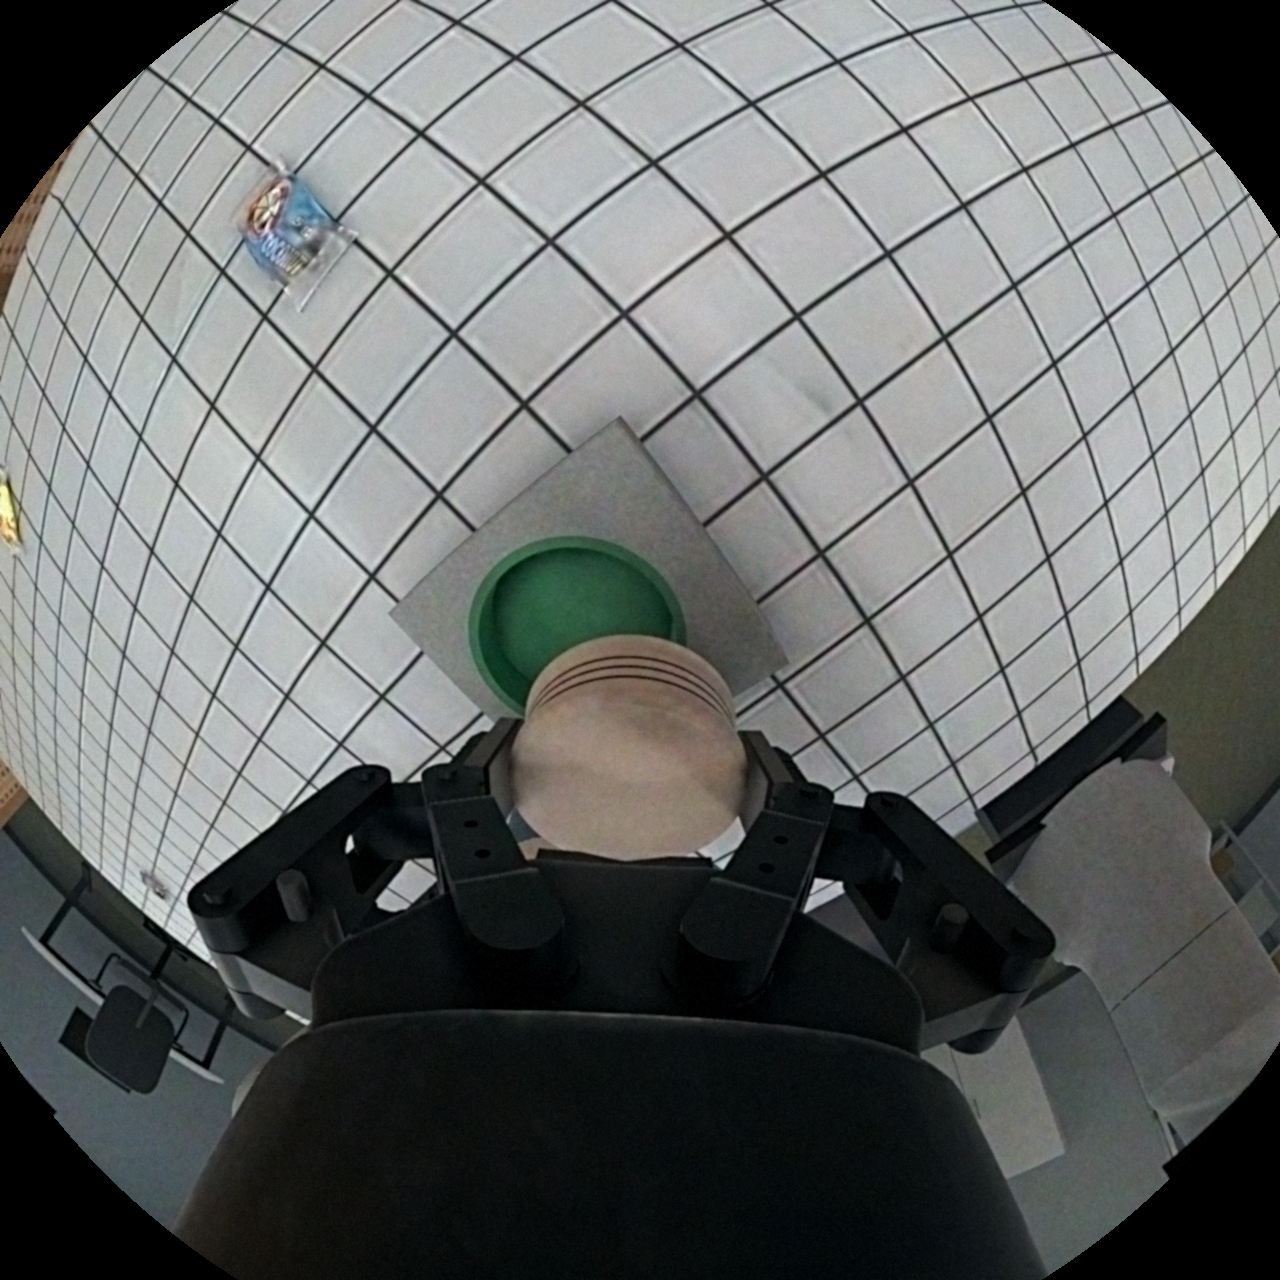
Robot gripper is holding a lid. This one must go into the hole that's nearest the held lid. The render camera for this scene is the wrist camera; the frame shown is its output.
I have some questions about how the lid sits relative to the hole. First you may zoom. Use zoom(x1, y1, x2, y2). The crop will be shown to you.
zoom(350, 350, 800, 800)
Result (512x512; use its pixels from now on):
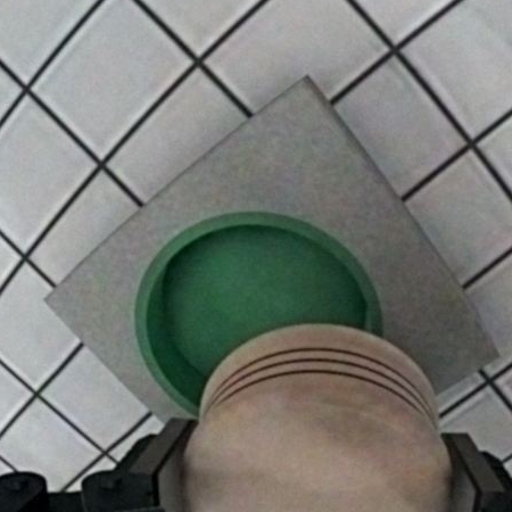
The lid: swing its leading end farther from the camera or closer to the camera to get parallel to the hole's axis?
farther
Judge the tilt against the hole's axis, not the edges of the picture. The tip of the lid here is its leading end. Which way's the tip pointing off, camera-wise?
Toward the camera.
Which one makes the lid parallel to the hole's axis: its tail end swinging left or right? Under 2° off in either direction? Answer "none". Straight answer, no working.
none
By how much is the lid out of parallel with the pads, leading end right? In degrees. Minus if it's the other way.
-0.1
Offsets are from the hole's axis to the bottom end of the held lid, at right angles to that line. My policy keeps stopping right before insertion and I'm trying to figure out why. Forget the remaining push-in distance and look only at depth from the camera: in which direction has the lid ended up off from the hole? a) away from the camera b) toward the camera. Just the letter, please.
a
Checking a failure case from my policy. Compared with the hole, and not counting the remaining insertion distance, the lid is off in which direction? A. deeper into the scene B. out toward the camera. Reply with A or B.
A
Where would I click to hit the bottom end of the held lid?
[319, 428]
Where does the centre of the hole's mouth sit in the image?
[256, 334]
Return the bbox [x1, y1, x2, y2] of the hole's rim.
[146, 224, 369, 425]
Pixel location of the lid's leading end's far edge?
[305, 509]
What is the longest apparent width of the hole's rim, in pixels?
226 px
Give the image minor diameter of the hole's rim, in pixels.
199 px
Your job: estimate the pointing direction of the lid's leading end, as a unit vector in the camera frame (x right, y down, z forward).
[0.01, -0.49, 0.87]
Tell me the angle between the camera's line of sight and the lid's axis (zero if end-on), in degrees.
38.7°
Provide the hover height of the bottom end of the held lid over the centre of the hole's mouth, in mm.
23.0 mm
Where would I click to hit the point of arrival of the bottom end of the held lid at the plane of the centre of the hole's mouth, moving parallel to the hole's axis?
[320, 382]
